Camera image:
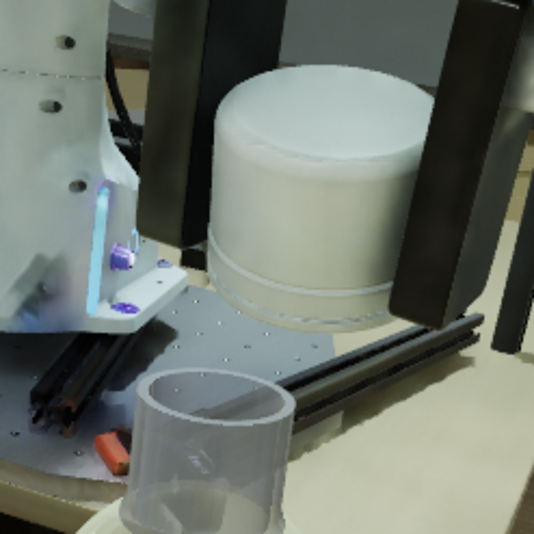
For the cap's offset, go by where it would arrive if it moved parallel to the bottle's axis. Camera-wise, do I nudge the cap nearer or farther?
farther

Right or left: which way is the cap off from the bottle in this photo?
It's off to the right.

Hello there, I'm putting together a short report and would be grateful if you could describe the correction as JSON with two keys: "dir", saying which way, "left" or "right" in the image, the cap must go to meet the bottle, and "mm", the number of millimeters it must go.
{"dir": "left", "mm": 12.6}

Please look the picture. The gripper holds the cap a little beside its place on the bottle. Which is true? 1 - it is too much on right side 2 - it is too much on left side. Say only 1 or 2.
1

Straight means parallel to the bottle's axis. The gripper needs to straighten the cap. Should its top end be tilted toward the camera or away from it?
away

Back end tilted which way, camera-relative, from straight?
Toward the camera.

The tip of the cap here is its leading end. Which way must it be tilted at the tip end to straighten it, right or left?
left
